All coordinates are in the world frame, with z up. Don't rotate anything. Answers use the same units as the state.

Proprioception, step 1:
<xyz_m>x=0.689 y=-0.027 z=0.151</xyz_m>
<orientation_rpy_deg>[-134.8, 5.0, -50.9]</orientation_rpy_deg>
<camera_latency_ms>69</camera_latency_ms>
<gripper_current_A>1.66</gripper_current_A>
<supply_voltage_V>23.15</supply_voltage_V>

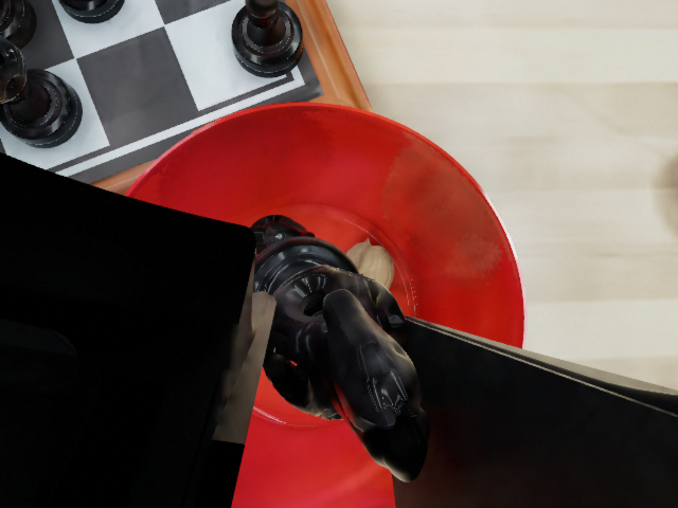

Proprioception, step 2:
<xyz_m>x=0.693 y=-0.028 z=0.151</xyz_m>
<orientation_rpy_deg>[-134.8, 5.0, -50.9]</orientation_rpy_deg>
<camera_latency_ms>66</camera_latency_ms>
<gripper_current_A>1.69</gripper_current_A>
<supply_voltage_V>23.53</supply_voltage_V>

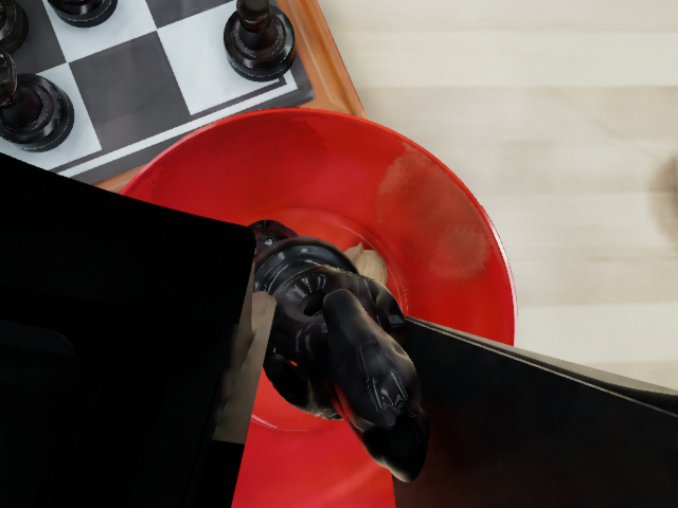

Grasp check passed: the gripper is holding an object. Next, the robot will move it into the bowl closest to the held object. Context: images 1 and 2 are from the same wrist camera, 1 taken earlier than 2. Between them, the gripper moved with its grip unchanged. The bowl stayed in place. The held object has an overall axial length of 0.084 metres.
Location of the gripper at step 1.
x=0.689 y=-0.027 z=0.151
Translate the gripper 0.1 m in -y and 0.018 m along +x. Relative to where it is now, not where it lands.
x=0.018 y=-0.100 z=0.000
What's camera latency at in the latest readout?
66 ms
